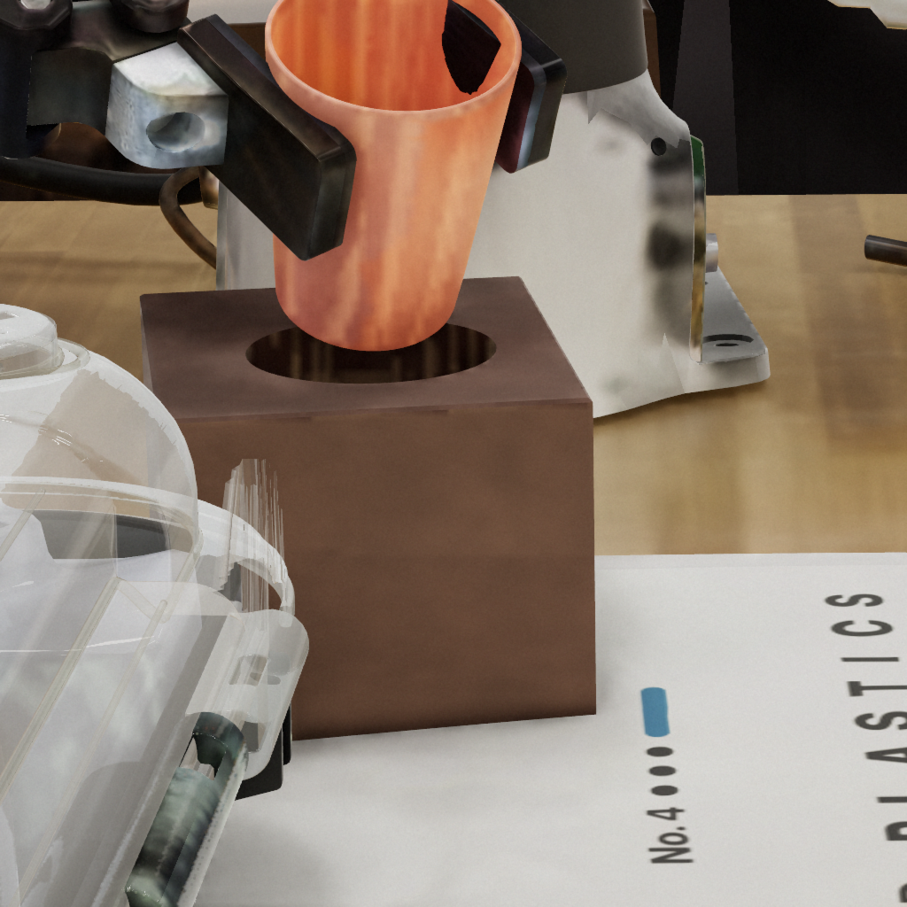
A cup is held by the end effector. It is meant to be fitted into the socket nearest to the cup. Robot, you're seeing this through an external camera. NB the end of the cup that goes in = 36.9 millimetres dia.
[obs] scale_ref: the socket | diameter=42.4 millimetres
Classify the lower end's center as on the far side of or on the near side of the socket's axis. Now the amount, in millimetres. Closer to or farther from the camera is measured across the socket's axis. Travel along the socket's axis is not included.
0 mm
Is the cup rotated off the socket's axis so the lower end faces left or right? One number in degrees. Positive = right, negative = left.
-6
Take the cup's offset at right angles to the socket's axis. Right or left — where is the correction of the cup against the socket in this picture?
Right
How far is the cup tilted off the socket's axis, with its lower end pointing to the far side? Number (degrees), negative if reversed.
25
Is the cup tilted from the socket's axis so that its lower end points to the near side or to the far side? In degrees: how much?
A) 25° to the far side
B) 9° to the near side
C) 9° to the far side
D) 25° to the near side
A
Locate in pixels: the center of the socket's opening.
[371, 350]
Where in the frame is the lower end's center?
[364, 297]
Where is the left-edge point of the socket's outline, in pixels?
[243, 353]
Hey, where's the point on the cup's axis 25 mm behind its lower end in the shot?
[377, 175]
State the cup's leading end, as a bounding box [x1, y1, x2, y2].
[275, 240, 454, 356]
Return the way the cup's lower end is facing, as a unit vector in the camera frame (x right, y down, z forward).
[-0.10, 0.75, 0.65]
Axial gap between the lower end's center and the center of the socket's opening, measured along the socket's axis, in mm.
9 mm
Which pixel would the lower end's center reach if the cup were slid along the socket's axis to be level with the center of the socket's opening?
[366, 349]
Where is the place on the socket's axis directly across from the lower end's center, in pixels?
[369, 298]
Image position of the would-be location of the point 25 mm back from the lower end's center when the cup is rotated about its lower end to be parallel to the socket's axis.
[360, 148]
